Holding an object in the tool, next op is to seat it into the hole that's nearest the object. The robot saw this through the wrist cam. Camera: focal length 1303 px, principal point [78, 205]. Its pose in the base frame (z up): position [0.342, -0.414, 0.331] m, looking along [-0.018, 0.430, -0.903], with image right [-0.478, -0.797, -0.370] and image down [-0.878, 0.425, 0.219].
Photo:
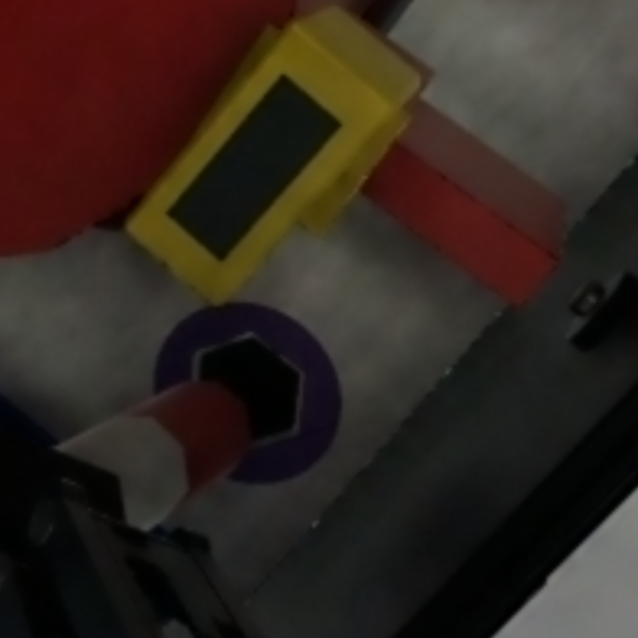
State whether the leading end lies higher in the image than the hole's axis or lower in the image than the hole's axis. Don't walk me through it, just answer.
Lower
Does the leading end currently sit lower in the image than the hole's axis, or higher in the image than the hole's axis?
Lower
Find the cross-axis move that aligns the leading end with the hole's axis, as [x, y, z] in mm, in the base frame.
[1.5, -3.4, 0.0]
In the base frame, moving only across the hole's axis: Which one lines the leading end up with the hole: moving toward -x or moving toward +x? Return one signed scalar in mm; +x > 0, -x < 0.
1.5
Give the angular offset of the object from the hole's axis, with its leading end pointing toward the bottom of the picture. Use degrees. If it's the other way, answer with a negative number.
5
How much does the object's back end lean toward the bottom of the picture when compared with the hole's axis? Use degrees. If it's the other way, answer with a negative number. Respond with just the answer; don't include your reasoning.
-5
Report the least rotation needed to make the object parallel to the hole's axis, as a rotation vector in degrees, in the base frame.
[6, -9, 0]
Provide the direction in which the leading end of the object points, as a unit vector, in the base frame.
[-0.16, -0.10, -0.98]
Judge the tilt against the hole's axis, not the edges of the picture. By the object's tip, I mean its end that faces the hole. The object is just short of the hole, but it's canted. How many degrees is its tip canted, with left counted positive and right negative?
-10°
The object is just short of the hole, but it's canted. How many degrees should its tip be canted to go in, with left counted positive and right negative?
+10°
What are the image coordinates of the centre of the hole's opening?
[245, 394]
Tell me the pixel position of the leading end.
[229, 414]
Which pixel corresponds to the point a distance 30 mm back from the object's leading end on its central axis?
[146, 463]
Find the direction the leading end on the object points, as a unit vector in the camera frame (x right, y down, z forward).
[0.52, -0.11, 0.85]
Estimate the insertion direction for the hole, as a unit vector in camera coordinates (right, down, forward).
[0.37, -0.22, 0.90]
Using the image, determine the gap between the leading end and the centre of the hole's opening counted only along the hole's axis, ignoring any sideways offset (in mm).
2.1 mm
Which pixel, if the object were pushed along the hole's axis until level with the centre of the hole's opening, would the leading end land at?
[232, 409]
